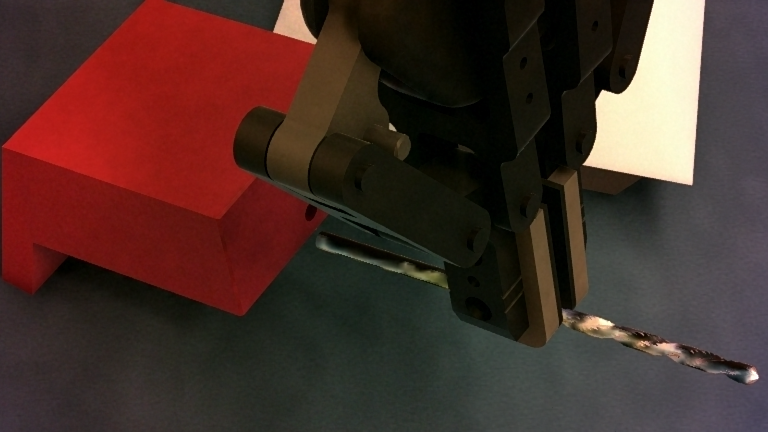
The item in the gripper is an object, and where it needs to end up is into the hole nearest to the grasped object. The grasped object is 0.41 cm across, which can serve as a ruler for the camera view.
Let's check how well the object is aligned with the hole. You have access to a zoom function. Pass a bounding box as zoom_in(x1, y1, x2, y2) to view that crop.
zoom_in(270, 160, 450, 340)
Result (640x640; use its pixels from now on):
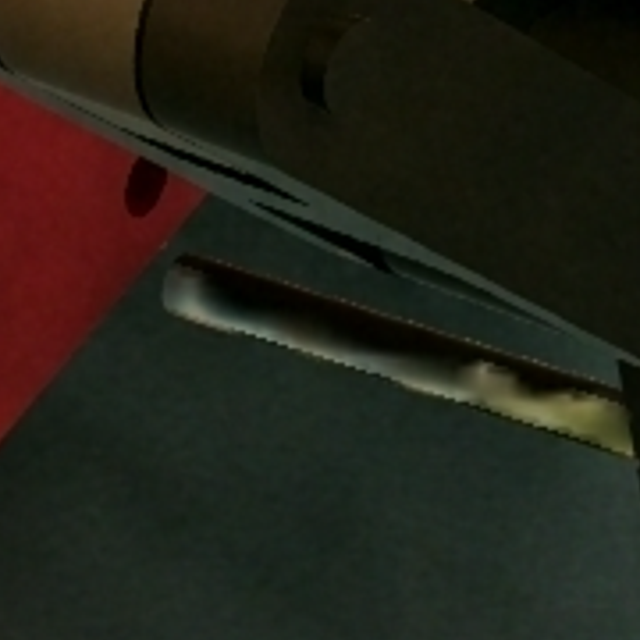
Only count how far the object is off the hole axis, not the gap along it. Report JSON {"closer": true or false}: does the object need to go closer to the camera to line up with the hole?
{"closer": true}
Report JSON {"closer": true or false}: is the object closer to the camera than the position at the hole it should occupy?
{"closer": false}
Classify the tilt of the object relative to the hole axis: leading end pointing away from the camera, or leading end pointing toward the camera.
Away
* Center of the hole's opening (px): x=146, y=181
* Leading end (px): x=181, y=283
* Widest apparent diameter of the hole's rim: 76 px
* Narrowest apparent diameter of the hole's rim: 37 px
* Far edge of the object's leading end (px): x=198, y=288
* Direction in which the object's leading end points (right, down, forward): [-0.80, -0.25, 0.54]
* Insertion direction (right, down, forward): [-0.84, -0.27, 0.46]
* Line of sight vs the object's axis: 56°
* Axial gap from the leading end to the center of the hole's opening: 3.8 mm
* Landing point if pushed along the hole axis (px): x=132, y=266
